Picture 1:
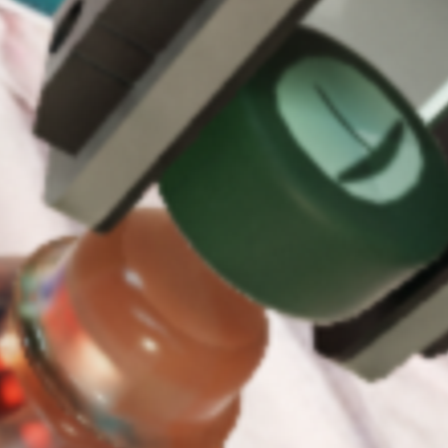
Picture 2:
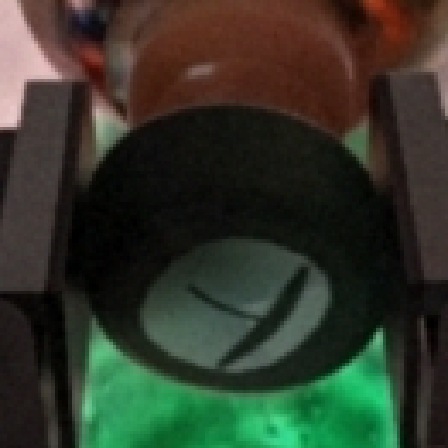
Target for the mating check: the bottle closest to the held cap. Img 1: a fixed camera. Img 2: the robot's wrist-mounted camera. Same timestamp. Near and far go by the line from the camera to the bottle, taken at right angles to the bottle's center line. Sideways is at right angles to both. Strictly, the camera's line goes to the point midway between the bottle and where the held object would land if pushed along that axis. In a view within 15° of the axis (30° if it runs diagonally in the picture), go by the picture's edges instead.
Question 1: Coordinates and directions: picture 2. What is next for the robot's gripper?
Swing the held cap's tail end 7 degrees nearer to the camera, pivoting on its leading end. Then push it straight on.
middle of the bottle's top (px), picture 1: (200, 272)
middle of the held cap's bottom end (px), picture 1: (256, 207)
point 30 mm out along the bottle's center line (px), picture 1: (371, 94)
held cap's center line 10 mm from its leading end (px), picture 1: (315, 155)
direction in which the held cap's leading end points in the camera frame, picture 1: [-0.57, 0.52, 0.64]
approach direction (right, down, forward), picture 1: [-0.56, 0.61, 0.56]
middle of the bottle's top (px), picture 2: (239, 136)
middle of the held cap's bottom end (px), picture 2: (232, 197)
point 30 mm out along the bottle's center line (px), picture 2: (235, 315)
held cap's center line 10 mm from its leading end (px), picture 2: (233, 266)
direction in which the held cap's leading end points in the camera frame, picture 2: [-0.02, -0.64, 0.77]
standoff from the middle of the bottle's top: 11 mm
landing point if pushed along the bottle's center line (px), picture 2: (234, 135)
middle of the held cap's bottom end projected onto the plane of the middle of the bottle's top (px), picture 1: (196, 269)
